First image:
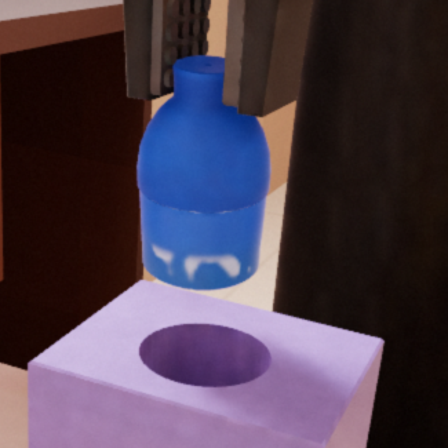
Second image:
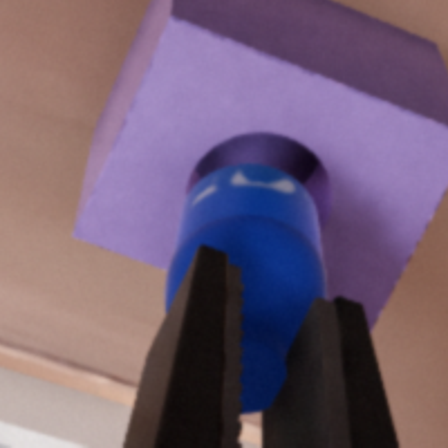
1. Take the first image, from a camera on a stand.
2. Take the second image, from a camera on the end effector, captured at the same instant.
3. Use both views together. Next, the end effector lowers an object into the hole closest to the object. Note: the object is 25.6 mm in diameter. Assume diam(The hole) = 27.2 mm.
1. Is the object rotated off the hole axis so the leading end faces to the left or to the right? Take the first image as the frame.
Right
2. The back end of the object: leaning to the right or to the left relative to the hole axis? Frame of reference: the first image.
Left
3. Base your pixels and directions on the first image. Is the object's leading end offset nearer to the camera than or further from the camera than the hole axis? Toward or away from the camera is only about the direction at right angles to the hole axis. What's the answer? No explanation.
Further
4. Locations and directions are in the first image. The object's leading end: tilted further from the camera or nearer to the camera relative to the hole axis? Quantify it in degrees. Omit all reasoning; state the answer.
5.4 degrees further
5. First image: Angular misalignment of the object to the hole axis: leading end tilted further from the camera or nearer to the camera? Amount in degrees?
5.4 degrees further
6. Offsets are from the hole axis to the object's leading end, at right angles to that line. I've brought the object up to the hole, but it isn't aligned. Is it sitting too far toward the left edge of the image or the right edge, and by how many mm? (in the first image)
The left edge, 2.4 mm
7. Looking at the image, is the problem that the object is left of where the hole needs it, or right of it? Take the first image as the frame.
It's left of it.
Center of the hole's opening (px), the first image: (205, 353)
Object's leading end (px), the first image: (201, 263)
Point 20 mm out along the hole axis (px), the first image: (213, 263)
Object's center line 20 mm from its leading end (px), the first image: (204, 172)
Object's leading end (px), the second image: (249, 220)
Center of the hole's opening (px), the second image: (259, 199)
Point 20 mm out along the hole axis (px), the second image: (262, 254)
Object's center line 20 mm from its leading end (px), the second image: (246, 291)
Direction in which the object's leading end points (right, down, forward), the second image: [-0.02, -0.42, 0.91]
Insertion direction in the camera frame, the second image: [-0.06, -0.33, 0.94]
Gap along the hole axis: 17.6 mm
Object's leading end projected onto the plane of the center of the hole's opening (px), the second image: (247, 174)
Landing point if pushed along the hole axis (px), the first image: (195, 340)
